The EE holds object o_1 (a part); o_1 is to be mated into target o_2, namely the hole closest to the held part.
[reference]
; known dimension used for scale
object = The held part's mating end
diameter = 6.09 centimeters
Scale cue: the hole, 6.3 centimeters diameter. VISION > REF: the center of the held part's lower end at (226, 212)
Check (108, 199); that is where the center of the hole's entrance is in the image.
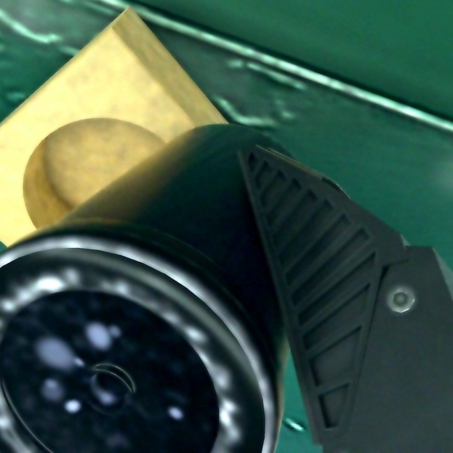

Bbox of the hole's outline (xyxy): [23, 117, 194, 269]
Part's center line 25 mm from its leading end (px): (207, 241)
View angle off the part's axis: 24°
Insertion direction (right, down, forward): [0.01, -0.48, 0.88]
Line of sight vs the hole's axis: 29°
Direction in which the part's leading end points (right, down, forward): [0.25, -0.34, 0.91]
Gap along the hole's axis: 18 mm
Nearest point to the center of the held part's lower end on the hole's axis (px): (99, 224)
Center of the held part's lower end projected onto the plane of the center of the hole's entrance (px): (225, 188)

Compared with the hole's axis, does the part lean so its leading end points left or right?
Right

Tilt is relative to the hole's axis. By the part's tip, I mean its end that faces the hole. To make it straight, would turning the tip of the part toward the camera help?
Yes

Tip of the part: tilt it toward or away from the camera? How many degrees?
Toward, 5°

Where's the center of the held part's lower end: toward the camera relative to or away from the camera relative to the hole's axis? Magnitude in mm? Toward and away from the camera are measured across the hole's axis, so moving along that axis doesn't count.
Toward, 13 mm

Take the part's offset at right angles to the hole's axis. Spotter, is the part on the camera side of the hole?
Yes
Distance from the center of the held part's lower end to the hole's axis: 44 mm
